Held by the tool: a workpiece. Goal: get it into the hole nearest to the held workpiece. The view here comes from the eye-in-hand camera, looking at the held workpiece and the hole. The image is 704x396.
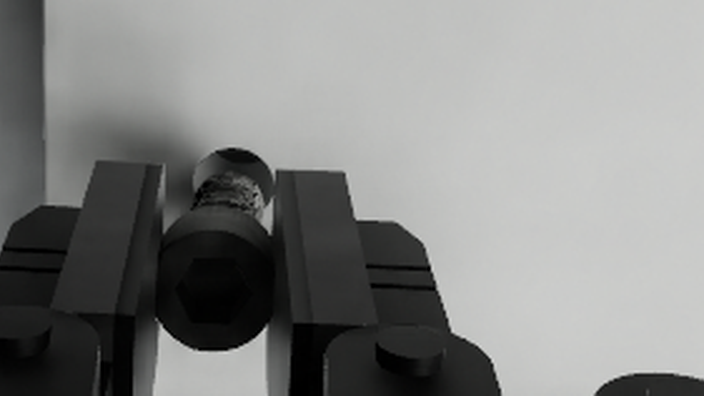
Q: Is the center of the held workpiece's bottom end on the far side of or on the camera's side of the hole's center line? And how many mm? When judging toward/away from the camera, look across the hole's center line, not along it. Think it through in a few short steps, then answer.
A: Leading end at (228, 205), hole at (233, 184)
Gap along the axis ≈ 1.1 mm
Pushed straight in, it lands at (229, 200)
Its miss has a component of 15.9 px away from the camera
Scale that way ≈ 7.83 px/mm
Offset = 15.9 / 7.83 = 2.0 mm
=> 2.0 mm to the far side
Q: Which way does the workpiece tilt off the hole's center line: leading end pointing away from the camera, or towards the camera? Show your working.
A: Leading end at (228, 205)
20 mm back along its center line: (217, 264)
If it were straight, that would be at (211, 302)
The difference has a component of 36.0 px towards the camera
At about 8.63 px/mm, that's 36.0 / 8.63 = 4.2 mm
Its tail end leans asin(4.2 / 20) = 12° that way, so its leading end points away from the camera
=> Away
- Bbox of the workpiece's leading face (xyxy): [193, 170, 263, 238]
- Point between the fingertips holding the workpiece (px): (214, 287)
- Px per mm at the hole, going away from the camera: 7.9
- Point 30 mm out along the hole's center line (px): (207, 335)
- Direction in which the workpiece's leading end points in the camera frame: [0.06, -0.13, 0.99]
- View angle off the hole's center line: 29°
